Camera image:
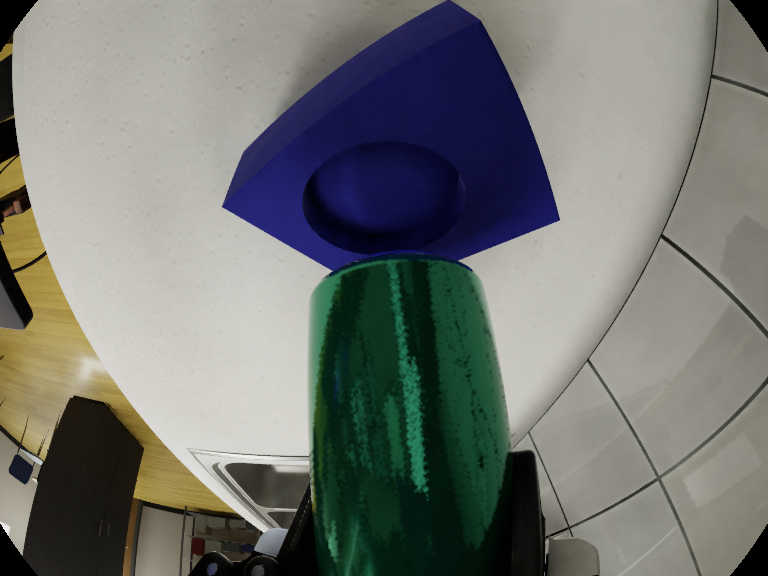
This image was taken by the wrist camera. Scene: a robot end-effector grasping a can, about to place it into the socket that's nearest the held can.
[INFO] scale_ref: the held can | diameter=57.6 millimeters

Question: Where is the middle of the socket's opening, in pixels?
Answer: [384, 208]
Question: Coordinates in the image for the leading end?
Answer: [395, 287]
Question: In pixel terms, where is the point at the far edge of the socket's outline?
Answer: [388, 254]
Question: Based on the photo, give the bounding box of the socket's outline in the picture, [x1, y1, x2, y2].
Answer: [302, 141, 465, 255]
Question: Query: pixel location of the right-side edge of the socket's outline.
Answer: [464, 203]
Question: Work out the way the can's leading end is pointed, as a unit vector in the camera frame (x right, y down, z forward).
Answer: [-0.07, -0.89, 0.45]
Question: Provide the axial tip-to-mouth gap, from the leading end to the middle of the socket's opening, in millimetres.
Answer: 26.4 mm
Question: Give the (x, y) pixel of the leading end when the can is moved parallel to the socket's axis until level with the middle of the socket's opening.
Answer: [390, 227]
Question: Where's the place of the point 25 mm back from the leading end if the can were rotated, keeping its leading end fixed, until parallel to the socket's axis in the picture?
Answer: [401, 359]
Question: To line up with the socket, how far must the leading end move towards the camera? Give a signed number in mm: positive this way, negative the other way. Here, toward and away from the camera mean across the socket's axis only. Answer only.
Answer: 10.6
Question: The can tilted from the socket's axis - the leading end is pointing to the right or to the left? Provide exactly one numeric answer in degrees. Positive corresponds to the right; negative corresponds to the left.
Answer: -1
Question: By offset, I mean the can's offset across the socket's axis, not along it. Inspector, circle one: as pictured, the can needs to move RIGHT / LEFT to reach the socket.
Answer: Left
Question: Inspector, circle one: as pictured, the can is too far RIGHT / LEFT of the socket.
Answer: Right
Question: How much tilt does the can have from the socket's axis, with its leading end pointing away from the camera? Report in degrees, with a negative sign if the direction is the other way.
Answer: -2
